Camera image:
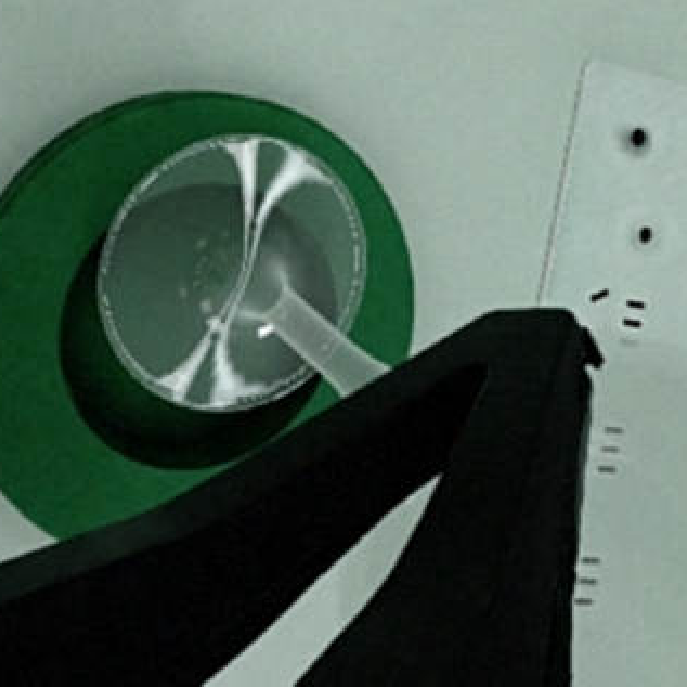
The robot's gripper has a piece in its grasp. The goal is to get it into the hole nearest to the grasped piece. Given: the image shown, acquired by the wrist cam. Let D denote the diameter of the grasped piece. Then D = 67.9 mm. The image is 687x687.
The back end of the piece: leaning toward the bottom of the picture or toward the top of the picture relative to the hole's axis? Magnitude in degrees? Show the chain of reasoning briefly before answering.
Leading end at (237, 269)
50 mm back along its center line: (299, 328)
If it were straight, that would be at (296, 320)
The difference has a component of 7.4 px toward the bottom of the picture
At about 5.04 px/mm, that's 7.4 / 5.04 = 1.5 mm
Its back end leans asin(1.5 / 50) = 2° that way, so its leading end points toward the top of the picture
So: Down, 2°
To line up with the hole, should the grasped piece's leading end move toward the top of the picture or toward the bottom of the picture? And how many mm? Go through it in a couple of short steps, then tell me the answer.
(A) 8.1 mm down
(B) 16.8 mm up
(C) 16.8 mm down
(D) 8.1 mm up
Leading end at (237, 269), hole at (205, 324)
Gap along the axis ≈ 15.0 mm
Pushed straight in, it lands at (223, 258)
Its miss has a component of 64.8 px toward the top of the picture
Scale that way ≈ 3.86 px/mm
Offset = 64.8 / 3.86 = 16.8 mm
So: C
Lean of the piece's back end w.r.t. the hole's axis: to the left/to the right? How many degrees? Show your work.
Leading end at (237, 269)
50 mm back along its center line: (299, 328)
If it were straight, that would be at (296, 320)
The difference has a component of 2.3 px to the right
At about 4.75 px/mm, that's 2.3 / 4.75 = 0.5 mm
Its back end leans asin(0.5 / 50) = 1° that way, so its leading end points to the left
So: Right, 1°
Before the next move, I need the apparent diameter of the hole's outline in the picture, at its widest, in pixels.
299 px
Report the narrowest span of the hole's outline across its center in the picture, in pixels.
265 px
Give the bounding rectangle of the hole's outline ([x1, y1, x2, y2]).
[59, 184, 336, 470]
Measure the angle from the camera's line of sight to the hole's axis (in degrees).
19°
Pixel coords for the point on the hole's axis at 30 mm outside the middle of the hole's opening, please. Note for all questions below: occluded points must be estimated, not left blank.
(232, 357)
